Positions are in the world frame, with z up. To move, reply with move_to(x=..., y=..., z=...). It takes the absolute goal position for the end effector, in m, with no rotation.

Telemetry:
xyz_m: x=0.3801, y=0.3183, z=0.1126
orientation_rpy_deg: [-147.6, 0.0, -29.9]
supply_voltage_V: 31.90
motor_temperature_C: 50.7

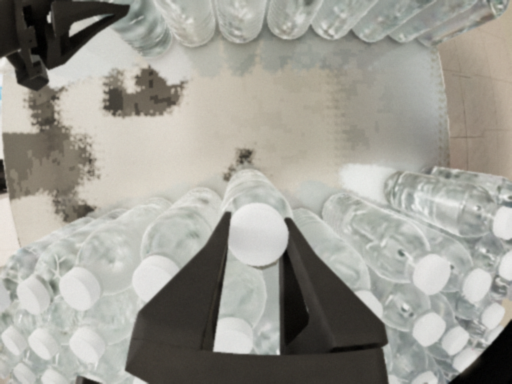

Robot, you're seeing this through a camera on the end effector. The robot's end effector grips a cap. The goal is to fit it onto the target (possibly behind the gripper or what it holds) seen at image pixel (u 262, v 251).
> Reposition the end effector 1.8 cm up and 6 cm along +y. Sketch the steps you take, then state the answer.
Now at x=0.3801, y=0.3183, z=0.1126
Move by x=0.0000, y=0.0600, z=0.0180
x: 0.3801 + 0.0000 = 0.3801
y: 0.3183 + 0.0600 = 0.3783
z: 0.1126 + 0.0180 = 0.1306
Answer: move_to(x=0.3801, y=0.3783, z=0.1306)
